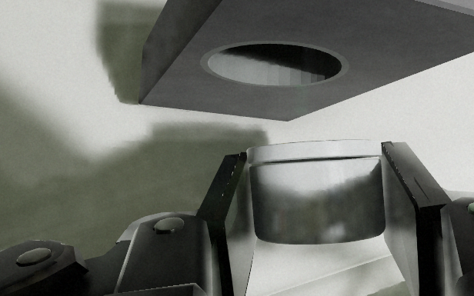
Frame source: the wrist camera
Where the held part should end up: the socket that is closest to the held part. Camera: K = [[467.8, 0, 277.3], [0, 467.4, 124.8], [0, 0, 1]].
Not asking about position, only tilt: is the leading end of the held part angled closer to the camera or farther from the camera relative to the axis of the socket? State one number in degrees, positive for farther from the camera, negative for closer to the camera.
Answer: -5
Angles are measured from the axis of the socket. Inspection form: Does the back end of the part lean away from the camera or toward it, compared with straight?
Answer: The back end leans 5° away from the camera.
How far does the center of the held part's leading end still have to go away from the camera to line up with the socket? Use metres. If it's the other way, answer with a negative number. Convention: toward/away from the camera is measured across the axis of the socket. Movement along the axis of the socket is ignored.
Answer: 0.001
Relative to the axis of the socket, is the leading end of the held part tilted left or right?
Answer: left
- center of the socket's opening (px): (274, 67)
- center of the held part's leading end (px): (312, 145)
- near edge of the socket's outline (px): (272, 43)
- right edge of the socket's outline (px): (341, 68)
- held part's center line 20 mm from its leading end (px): (318, 233)
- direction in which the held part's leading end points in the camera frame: [-0.06, -0.99, 0.11]
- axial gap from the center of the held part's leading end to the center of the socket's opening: 0.019 m
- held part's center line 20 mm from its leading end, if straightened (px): (311, 233)
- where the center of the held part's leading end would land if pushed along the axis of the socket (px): (313, 67)
